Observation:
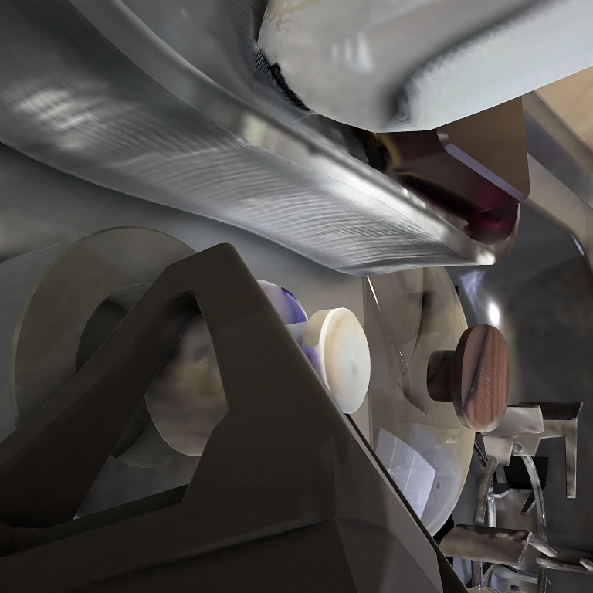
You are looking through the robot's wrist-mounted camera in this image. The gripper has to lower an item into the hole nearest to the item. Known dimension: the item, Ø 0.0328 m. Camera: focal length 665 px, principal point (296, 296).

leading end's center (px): (197, 372)
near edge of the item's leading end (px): (141, 377)
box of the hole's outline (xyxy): [75, 282, 216, 467]
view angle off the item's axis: 52°
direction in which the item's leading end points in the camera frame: [-0.87, 0.11, 0.48]
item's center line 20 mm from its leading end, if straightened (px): (275, 364)
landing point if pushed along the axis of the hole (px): (161, 375)
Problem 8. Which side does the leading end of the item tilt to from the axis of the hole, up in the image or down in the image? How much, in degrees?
up, 1°
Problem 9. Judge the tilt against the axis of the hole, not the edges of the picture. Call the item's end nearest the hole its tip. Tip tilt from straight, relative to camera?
8° toward the camera.
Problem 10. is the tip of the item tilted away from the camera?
no
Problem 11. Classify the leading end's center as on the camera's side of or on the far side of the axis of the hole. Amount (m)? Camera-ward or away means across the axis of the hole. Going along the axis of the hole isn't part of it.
far side, 0.0021 m
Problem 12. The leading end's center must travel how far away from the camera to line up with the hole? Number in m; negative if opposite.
-0.0021
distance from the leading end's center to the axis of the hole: 0.0022 m
